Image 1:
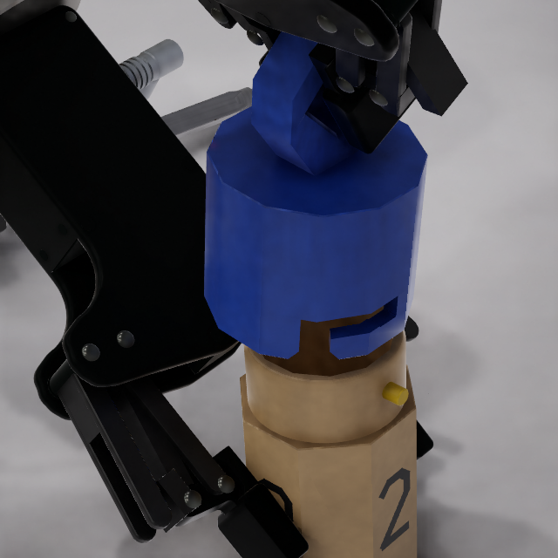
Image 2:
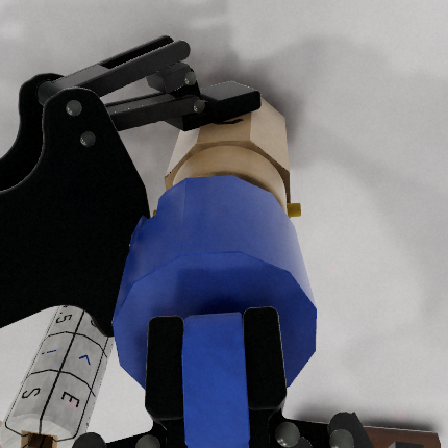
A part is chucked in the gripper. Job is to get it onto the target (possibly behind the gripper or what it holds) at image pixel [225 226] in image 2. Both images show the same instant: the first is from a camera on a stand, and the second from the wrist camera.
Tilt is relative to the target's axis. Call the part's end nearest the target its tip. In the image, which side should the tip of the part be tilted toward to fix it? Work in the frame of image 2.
Right
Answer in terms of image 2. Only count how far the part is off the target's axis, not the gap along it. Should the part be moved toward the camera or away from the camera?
toward the camera
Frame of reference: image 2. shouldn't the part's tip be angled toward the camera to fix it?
yes
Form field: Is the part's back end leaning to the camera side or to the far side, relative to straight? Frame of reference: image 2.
The back end leans 2.6° to the camera side.
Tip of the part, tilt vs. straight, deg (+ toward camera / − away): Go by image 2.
-2.6°
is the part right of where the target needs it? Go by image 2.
no
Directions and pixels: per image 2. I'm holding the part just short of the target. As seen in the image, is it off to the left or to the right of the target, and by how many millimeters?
To the left, 3 mm
